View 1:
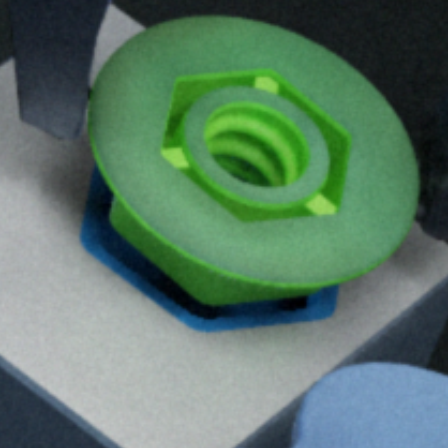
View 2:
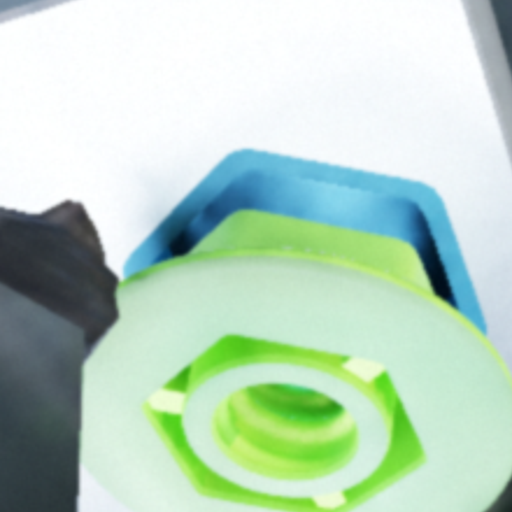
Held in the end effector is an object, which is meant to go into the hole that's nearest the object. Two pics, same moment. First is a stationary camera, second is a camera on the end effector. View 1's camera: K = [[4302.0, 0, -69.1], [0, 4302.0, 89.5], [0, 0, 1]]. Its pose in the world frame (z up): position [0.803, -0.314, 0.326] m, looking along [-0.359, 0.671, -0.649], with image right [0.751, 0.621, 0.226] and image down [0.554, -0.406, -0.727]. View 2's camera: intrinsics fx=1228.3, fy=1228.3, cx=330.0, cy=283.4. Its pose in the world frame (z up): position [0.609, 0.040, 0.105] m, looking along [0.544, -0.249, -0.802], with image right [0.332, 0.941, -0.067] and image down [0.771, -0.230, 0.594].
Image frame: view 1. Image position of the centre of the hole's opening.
[214, 231]

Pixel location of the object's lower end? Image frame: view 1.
[222, 214]

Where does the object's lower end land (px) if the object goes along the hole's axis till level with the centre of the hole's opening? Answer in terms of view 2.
[305, 305]

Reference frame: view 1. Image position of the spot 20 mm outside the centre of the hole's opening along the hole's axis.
[265, 97]

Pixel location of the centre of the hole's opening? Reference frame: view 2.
[306, 303]

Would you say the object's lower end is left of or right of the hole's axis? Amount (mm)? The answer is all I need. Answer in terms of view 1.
Right, 0.1 mm

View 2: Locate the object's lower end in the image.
[302, 325]

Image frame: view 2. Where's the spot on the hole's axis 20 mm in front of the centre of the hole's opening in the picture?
[283, 467]

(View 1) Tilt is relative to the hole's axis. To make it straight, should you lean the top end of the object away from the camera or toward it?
away

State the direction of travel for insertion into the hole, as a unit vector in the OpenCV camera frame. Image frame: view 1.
[-0.23, 0.73, 0.65]

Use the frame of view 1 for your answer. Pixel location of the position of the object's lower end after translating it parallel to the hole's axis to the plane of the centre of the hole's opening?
[215, 232]

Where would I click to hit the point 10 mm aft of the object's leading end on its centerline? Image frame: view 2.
[287, 415]

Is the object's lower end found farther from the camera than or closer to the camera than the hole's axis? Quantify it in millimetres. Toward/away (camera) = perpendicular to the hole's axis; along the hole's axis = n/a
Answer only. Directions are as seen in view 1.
Closer, 0.2 mm

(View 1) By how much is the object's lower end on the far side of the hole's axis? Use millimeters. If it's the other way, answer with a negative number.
-0.2

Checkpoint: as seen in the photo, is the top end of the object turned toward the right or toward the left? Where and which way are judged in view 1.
right

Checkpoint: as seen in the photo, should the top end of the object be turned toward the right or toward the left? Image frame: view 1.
left

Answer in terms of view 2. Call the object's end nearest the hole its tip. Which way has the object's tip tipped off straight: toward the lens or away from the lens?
Toward the lens, by 6.8°.

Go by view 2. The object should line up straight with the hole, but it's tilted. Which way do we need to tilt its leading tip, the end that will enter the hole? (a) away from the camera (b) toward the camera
a
